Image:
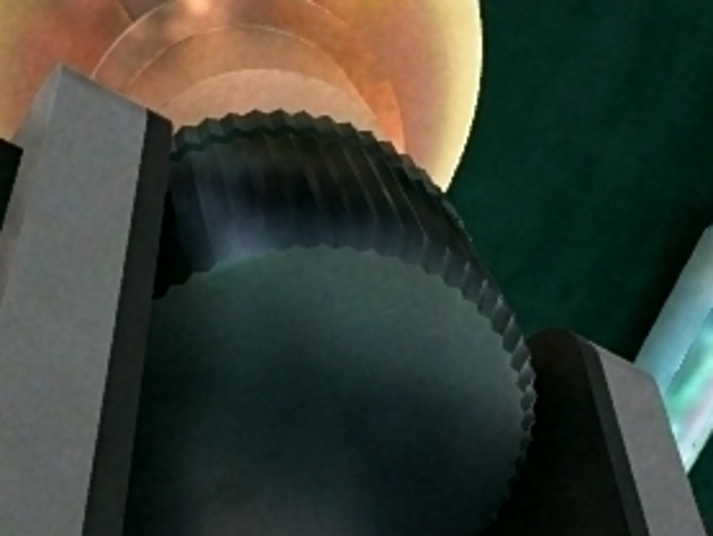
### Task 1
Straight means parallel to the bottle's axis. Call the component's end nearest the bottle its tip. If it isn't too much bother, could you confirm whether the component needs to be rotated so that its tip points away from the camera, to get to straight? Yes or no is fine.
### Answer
Yes
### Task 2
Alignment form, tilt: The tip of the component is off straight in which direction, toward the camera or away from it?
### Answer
The tip is off straight by 3.1° toward the camera.
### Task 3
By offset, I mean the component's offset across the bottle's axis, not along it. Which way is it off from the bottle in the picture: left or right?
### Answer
Left
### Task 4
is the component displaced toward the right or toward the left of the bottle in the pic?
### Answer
toward the left
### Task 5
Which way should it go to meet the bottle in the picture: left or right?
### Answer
Right
